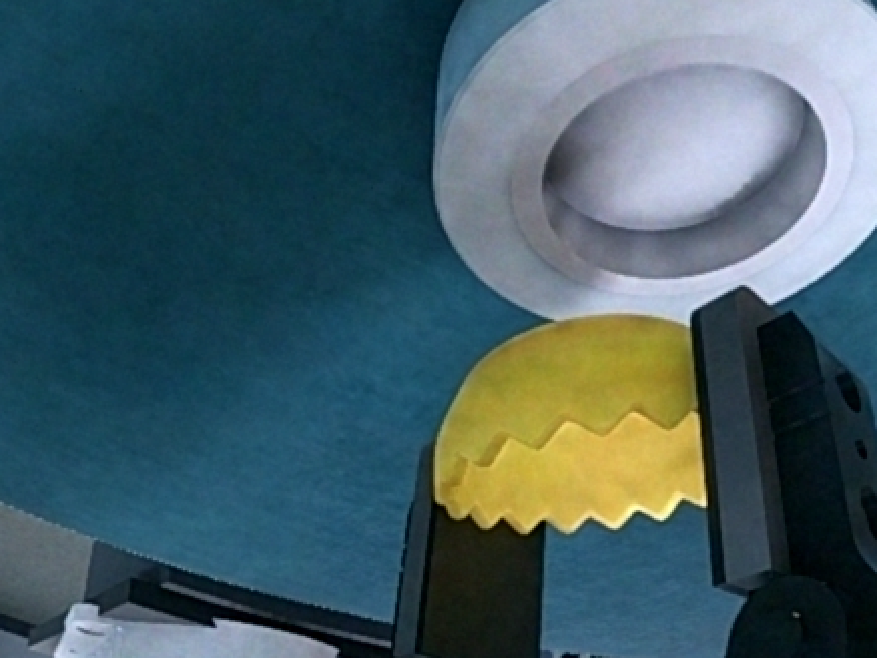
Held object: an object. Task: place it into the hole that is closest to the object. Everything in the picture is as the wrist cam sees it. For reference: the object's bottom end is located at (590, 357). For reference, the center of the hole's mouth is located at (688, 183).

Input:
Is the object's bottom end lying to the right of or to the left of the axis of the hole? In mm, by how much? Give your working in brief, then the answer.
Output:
Leading end at (590, 357), hole at (688, 183)
Gap along the axis ≈ 23.5 mm
Pushed straight in, it lands at (574, 242)
Its miss has a component of 123.9 px to the left
Scale that way ≈ 6.15 px/mm
Offset = 123.9 / 6.15 = 20.1 mm
Answer: 20.1 mm left
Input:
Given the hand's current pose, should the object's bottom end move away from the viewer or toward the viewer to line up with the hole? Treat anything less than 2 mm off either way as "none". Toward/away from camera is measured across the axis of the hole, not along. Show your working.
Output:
Leading end at (590, 357), hole at (688, 183)
Gap along the axis ≈ 23.5 mm
Pushed straight in, it lands at (574, 242)
Its miss has a component of 33.2 px away from the viewer
Scale that way ≈ 4.27 px/mm
Offset = 33.2 / 4.27 = 7.8 mm
Answer: toward
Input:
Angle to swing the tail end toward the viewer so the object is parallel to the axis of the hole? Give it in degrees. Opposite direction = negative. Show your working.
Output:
If it were straight, the object would be seen about 56° from end-on
It's seen about 64° from end-on
Its tail end leans 64 - 56 = 8° away from the viewer, so its leading end points toward the viewer
Answer: +8
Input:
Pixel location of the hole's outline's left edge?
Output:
(544, 214)
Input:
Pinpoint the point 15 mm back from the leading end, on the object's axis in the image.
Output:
(604, 452)
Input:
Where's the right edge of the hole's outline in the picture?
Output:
(827, 155)
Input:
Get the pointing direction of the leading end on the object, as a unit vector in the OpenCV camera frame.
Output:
[-0.14, -0.81, 0.56]
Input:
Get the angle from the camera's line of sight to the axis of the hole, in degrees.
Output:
45
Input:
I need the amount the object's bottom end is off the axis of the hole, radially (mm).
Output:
21.6
